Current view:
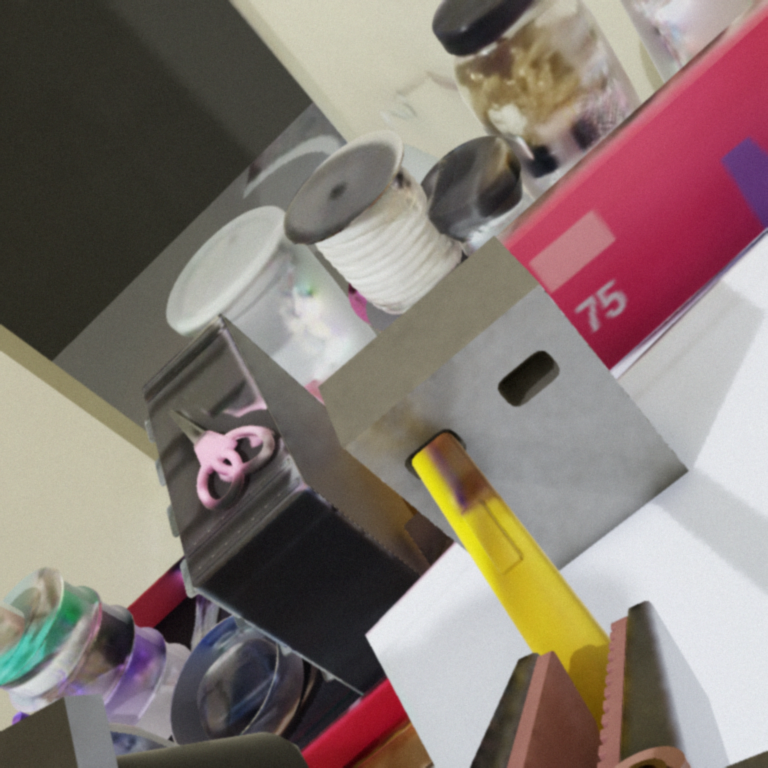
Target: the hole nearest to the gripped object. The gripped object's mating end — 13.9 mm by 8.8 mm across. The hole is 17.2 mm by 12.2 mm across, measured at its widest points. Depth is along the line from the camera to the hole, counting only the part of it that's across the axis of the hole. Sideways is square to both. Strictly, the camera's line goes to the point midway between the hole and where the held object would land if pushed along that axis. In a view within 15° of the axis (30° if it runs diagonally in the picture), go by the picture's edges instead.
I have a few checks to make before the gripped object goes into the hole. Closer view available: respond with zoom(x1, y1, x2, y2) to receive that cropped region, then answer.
zoom(330, 380, 560, 610)
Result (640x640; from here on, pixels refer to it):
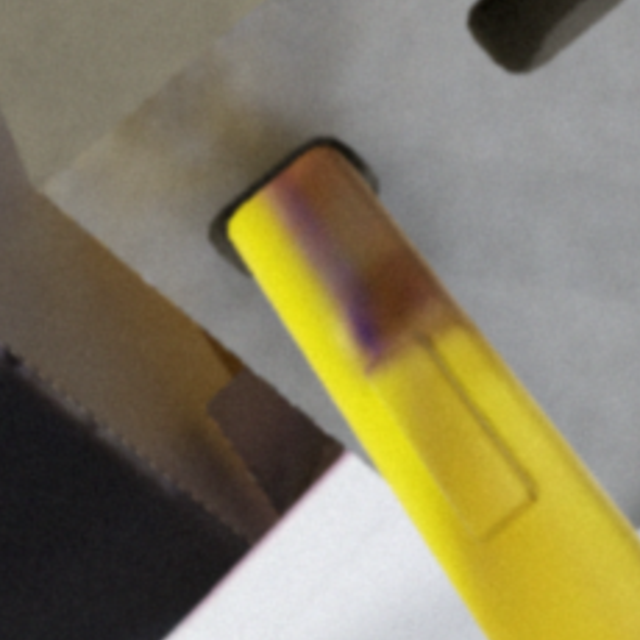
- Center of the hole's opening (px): [294, 210]
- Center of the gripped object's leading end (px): [290, 199]
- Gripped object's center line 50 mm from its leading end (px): [490, 483]
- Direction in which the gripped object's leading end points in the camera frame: [-0.28, -0.39, 0.88]
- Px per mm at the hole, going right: 9.9
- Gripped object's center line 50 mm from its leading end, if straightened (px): [479, 553]
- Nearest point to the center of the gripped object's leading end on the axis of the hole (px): [302, 225]
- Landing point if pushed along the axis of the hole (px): [282, 184]
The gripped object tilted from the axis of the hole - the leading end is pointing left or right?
Left
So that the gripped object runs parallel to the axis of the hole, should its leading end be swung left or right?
Right
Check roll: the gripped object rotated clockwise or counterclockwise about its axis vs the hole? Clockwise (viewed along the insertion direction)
Clockwise
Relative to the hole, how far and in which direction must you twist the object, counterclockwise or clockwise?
Twist it 3° counterclockwise.
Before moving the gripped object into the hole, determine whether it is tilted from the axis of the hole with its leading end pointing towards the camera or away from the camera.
Away
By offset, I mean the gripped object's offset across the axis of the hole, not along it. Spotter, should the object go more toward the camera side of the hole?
No
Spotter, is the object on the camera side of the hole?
Yes
